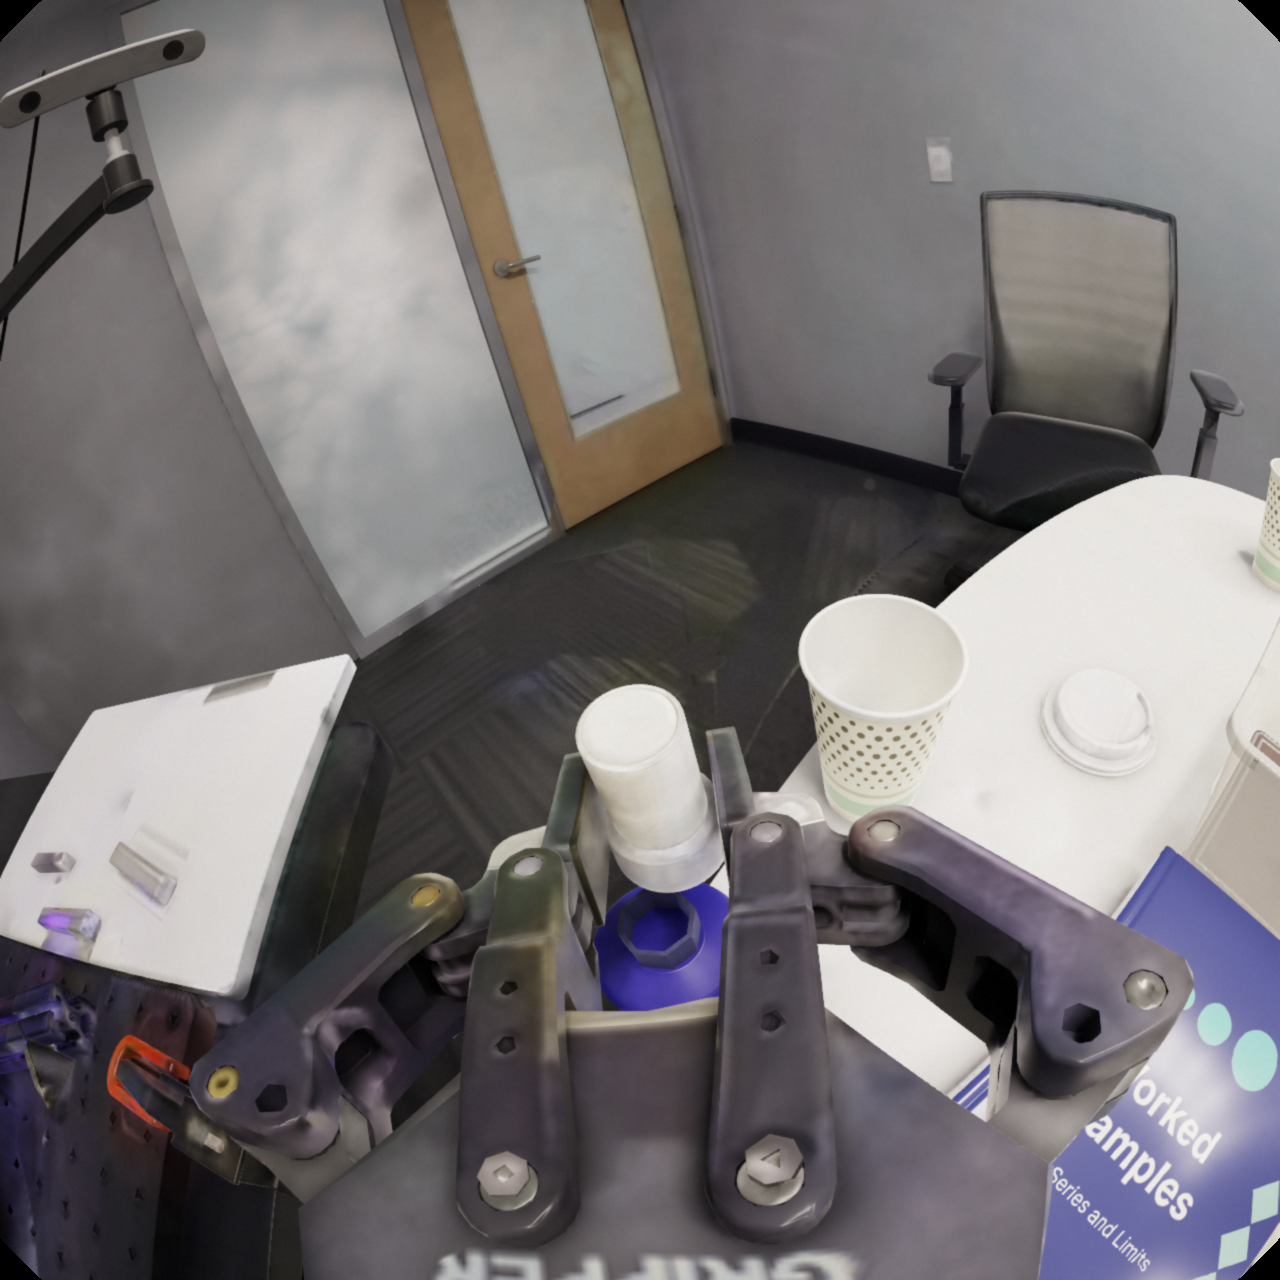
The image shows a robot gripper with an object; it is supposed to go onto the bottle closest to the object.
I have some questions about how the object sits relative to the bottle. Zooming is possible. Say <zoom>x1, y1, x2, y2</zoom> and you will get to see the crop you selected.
<zoom>480, 650, 890, 1060</zoom>
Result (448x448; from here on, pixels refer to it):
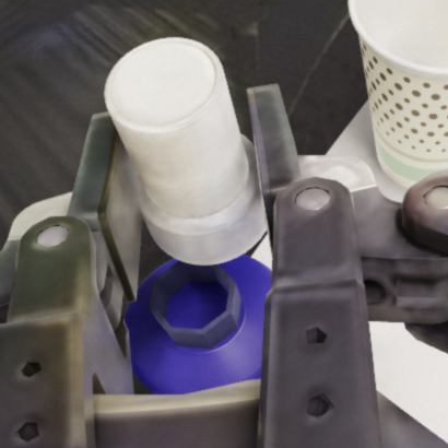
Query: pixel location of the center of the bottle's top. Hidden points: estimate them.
(192, 295)
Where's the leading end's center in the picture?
(209, 209)
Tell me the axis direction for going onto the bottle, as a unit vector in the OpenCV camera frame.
[0.22, 0.76, 0.62]
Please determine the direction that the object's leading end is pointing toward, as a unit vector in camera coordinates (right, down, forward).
[0.21, 0.73, 0.65]
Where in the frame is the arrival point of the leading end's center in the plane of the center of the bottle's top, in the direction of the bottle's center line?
(230, 267)
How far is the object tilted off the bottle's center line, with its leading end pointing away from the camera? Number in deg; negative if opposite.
3
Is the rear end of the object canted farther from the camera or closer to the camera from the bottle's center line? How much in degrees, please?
closer, 3°
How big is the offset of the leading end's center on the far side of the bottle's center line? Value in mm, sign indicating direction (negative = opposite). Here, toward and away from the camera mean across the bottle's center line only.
3.5
